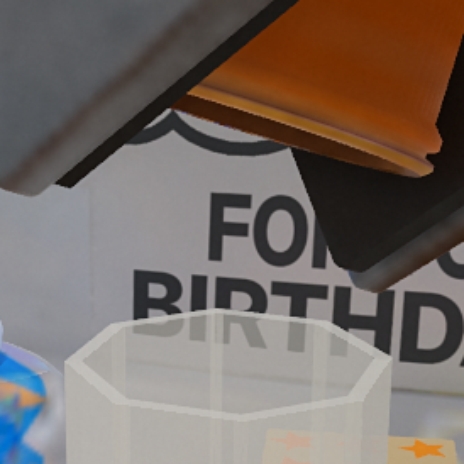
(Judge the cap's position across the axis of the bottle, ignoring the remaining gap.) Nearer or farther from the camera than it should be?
nearer
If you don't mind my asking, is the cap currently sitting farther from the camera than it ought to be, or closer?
closer
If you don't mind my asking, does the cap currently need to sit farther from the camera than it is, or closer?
farther
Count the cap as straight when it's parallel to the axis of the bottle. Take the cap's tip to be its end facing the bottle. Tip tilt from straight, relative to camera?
15° toward the camera.
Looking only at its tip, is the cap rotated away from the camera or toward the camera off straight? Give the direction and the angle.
Toward the camera, 15°
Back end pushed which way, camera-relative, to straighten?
Toward the camera.
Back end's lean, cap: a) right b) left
a
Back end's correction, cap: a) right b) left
b
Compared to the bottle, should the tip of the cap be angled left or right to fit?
Right.
